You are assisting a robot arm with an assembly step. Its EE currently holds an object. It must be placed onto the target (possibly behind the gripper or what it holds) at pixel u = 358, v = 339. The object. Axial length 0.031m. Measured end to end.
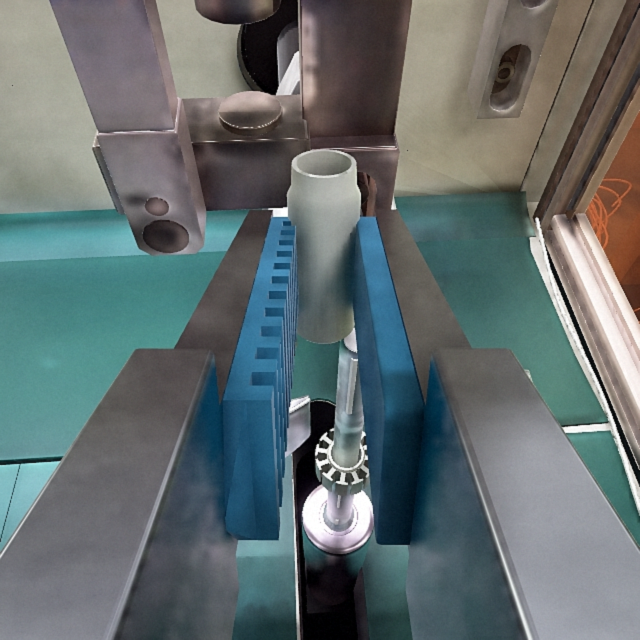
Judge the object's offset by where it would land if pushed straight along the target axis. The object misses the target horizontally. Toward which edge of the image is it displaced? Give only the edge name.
left
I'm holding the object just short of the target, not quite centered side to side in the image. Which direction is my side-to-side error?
Leftward.
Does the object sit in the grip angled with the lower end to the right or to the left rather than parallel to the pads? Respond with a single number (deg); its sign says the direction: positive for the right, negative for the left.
0.1
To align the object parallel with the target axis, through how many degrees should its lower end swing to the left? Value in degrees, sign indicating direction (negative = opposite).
1.7
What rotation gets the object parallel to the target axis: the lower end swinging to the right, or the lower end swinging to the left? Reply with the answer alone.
Left
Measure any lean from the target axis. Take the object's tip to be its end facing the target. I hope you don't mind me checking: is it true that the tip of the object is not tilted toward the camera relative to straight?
No
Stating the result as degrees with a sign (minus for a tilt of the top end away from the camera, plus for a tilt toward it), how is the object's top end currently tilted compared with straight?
-13.6°
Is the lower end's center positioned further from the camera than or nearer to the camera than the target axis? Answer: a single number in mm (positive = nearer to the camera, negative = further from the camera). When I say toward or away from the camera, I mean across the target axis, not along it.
5.0
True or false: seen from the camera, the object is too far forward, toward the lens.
True
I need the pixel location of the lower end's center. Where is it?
[323, 324]
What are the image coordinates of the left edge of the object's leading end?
[292, 322]
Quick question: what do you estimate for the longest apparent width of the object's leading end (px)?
62 px
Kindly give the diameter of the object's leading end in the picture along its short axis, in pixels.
41 px
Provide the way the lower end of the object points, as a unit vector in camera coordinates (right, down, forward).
[0.00, 0.76, 0.65]
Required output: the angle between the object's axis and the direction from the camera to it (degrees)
48.7°
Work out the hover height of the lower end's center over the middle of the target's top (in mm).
11.5 mm
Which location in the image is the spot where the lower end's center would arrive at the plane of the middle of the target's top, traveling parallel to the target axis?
[322, 358]
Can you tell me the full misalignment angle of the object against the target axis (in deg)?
13.7°
